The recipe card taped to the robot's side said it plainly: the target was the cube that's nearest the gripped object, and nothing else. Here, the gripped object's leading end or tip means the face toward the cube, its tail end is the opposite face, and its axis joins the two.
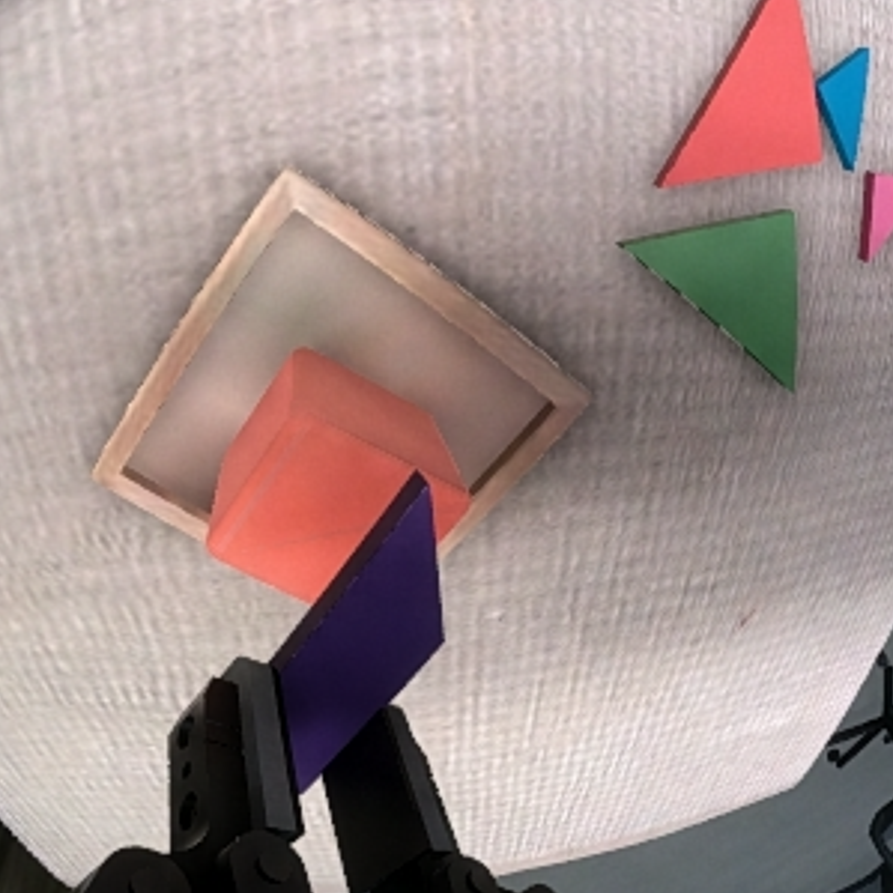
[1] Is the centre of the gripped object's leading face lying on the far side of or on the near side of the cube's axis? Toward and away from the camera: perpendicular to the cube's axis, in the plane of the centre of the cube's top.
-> near side

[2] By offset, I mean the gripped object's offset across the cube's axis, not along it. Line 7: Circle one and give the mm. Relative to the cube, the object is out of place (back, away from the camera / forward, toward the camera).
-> Forward, toward the camera, 5.8 mm

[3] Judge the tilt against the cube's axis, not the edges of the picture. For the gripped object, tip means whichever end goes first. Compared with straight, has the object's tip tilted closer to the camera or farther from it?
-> Farther from the camera.

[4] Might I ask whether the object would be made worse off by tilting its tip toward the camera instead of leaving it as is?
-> No

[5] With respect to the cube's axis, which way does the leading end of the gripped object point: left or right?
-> left

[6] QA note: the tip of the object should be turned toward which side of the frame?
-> Right
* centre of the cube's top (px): (336, 532)
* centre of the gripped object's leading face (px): (346, 651)
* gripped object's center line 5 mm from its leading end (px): (353, 668)
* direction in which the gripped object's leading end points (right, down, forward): [-0.23, -0.41, 0.88]
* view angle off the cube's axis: 36.1 degrees
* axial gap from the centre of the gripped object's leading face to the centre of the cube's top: 47.3 mm
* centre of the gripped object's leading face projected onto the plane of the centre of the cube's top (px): (337, 514)
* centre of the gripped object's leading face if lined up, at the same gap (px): (345, 670)
